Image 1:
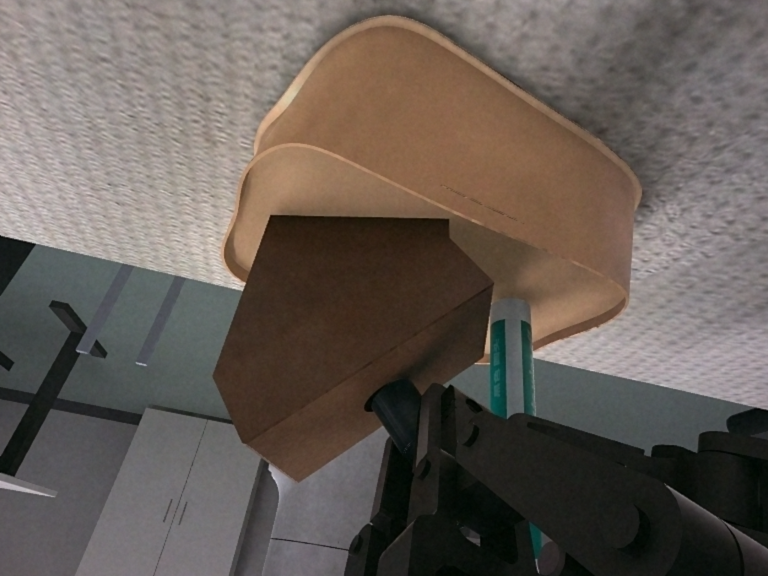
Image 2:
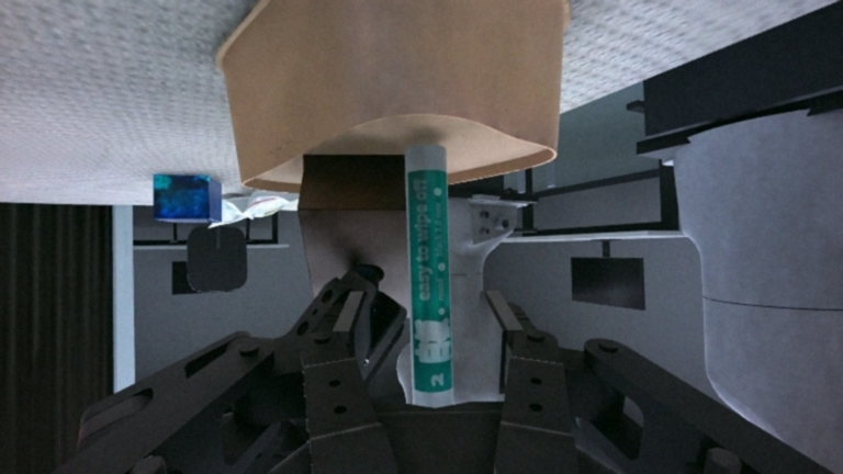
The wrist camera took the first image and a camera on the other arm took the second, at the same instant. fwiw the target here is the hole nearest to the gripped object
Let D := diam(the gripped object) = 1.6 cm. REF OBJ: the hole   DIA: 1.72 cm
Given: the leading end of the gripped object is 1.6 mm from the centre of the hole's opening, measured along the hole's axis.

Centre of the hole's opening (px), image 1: (385, 395)
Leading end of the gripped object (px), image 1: (391, 394)
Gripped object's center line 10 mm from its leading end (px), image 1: (407, 418)
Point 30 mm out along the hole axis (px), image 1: (438, 472)
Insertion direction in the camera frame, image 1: [-0.54, -0.66, 0.52]
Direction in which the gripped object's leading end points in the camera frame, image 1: [-0.51, -0.61, 0.60]
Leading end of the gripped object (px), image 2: (363, 275)
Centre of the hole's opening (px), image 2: (366, 275)
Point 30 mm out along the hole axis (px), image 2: (367, 329)
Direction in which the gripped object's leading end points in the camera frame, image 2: [0.01, -0.74, 0.67]
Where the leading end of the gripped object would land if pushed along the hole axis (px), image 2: (363, 273)
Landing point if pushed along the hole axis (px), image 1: (389, 390)
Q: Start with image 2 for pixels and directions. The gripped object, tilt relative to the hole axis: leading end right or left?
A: Right
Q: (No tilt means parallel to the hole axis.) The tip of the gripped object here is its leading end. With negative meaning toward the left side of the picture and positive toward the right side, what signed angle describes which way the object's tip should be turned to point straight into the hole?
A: -6°
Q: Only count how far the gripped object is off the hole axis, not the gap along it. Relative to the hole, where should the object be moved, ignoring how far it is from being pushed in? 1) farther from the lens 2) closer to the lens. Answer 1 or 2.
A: 1
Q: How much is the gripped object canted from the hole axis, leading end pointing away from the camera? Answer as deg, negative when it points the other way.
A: -1
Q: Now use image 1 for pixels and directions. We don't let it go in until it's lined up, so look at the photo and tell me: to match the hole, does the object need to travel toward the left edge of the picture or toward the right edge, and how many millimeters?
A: Toward the left edge, 1.8 mm
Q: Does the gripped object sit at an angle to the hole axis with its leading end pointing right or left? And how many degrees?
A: 0°
